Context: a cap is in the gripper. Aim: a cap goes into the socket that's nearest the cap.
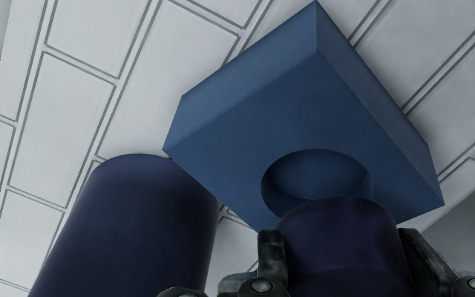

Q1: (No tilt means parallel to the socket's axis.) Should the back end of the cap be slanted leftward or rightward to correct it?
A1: It should be slanted leftward.

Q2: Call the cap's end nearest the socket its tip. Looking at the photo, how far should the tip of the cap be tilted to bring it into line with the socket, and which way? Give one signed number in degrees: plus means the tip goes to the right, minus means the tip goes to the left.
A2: 6°

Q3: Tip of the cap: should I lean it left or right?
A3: Right.

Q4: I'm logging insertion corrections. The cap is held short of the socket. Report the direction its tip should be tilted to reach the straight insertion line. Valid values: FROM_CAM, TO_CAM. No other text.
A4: FROM_CAM

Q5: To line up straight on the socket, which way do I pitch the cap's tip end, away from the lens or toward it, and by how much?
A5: Away from the lens, 3°

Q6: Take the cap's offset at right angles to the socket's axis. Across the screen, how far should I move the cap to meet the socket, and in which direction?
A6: 6 mm to the left

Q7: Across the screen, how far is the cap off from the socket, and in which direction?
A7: 6 mm to the right

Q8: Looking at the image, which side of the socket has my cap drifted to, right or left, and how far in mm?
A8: Right, 6 mm

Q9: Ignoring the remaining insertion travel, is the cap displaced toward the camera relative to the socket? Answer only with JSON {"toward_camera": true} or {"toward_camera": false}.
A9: {"toward_camera": true}
